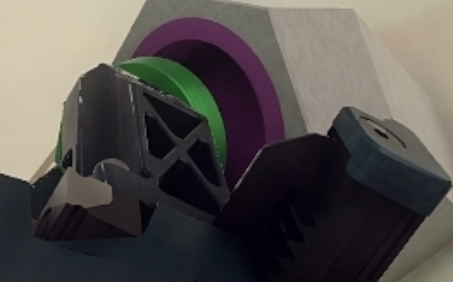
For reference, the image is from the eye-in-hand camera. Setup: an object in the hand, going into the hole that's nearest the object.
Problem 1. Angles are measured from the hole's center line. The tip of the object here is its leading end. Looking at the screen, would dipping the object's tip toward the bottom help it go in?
No
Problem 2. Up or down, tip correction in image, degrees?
Up 3°
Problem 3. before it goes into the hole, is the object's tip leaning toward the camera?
no
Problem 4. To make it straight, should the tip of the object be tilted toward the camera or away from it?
The tip should be tilted 12° toward the camera.
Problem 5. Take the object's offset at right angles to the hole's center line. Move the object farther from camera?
No
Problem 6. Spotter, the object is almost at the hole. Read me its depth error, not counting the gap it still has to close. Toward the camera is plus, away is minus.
-5.2 mm
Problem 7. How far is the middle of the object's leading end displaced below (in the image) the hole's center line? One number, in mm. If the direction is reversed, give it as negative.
2.4
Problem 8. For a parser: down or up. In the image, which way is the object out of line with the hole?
down
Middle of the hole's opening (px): (192, 129)
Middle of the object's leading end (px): (149, 144)
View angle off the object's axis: 35°
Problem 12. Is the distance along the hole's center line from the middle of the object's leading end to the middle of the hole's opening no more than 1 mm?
No
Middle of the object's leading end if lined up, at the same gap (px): (163, 132)
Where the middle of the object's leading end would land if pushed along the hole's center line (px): (178, 141)
